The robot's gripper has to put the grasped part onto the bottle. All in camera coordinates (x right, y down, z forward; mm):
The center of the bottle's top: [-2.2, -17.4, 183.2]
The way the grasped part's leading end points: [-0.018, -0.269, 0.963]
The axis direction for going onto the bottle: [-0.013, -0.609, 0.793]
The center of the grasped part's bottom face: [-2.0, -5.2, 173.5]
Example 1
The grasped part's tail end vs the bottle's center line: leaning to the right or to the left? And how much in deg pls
0°
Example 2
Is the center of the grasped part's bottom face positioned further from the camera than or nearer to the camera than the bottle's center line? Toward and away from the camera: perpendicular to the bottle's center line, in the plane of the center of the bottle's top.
further
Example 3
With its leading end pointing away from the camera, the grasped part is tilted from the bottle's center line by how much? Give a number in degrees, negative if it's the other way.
22
